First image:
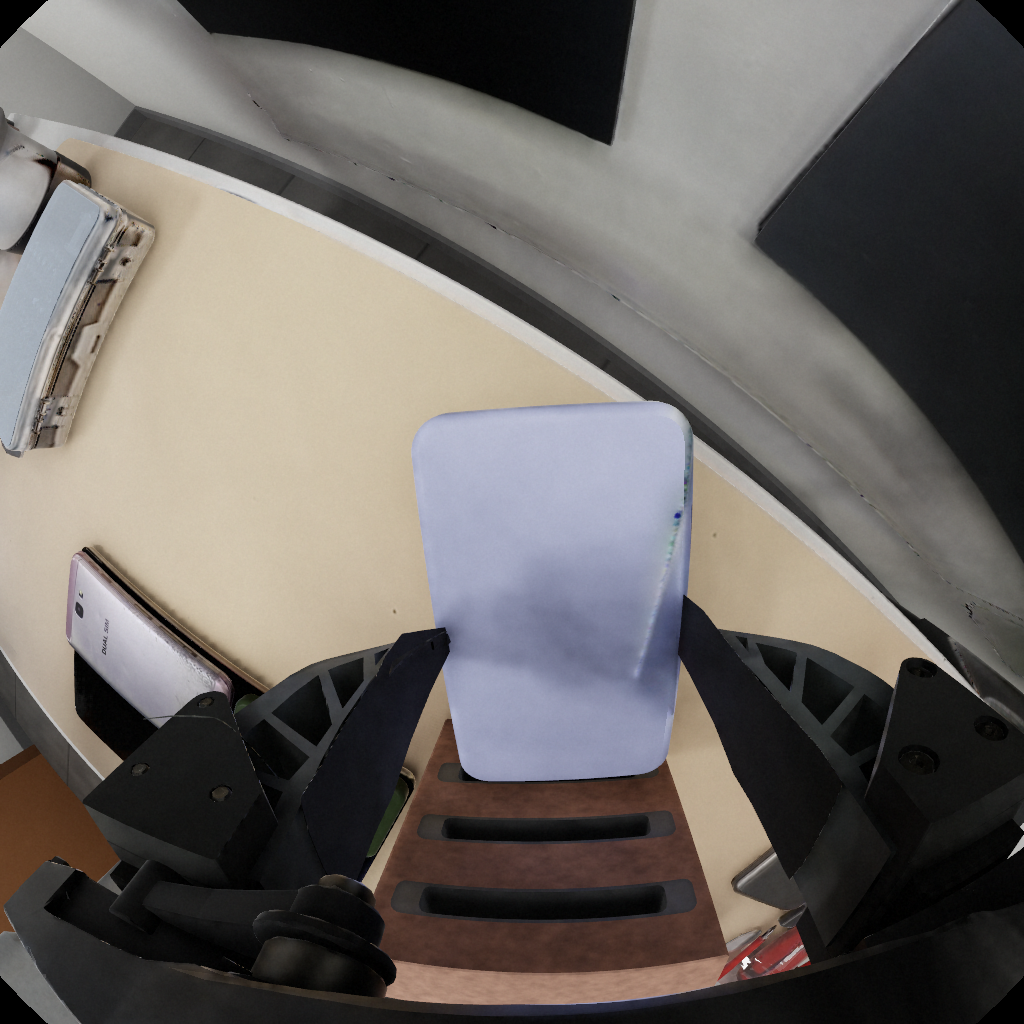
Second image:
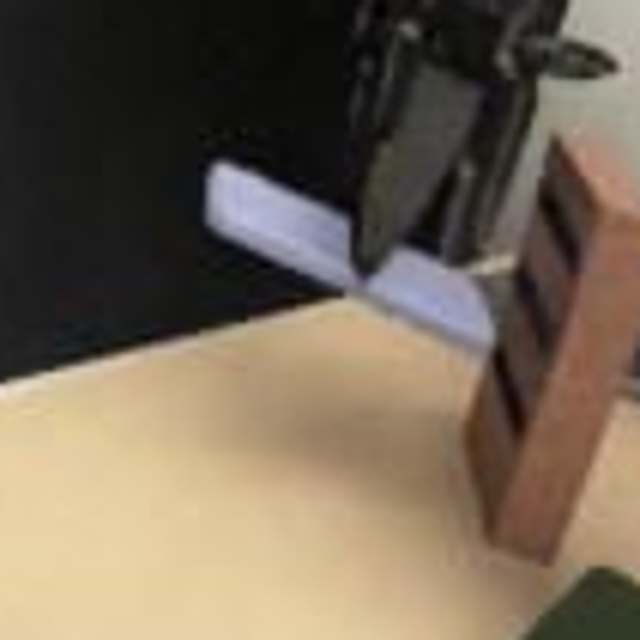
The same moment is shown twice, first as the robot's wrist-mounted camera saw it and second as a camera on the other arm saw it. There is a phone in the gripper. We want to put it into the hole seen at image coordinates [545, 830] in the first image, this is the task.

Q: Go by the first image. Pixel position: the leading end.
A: [564, 773]
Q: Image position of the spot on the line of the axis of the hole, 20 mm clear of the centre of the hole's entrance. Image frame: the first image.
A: [543, 785]
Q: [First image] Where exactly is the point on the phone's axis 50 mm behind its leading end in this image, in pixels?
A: [561, 649]
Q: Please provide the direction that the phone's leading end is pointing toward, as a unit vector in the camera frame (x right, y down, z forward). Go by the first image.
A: [0.07, 0.96, 0.28]
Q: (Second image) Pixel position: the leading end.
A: [484, 321]
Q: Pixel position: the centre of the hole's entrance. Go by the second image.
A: [533, 307]
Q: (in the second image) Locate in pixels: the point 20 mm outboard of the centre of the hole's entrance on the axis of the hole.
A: [483, 292]
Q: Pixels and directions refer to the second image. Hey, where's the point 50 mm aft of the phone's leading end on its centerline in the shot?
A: [367, 263]
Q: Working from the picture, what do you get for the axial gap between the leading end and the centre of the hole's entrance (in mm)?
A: 15 mm
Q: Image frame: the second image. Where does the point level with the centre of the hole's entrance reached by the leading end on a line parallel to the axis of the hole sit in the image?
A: [520, 333]
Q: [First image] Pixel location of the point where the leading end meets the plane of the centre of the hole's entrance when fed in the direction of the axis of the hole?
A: [564, 805]
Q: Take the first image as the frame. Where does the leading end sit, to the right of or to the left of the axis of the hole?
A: Right
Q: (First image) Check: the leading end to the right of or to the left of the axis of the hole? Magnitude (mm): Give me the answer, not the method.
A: Right, 7 mm
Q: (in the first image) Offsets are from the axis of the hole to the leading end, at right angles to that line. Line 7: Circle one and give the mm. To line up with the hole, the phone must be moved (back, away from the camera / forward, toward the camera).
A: Forward, toward the camera, 13 mm
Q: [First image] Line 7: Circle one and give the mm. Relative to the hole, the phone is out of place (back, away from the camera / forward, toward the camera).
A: Back, away from the camera, 13 mm
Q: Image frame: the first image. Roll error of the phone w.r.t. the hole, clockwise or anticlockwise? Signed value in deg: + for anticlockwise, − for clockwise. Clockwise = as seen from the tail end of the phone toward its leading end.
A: +1
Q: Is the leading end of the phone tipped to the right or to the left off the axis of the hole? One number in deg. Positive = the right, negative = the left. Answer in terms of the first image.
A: 0
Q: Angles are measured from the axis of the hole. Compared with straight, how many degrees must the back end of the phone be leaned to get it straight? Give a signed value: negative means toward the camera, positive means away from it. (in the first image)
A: +10°
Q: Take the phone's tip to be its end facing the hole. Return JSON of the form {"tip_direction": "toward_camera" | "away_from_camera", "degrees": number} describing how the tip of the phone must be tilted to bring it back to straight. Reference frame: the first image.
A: {"tip_direction": "toward_camera", "degrees": 10}
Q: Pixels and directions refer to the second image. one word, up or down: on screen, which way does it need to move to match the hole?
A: up
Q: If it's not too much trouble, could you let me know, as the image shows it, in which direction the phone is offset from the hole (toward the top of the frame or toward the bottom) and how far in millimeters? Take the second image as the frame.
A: Toward the bottom of the frame, 10 mm
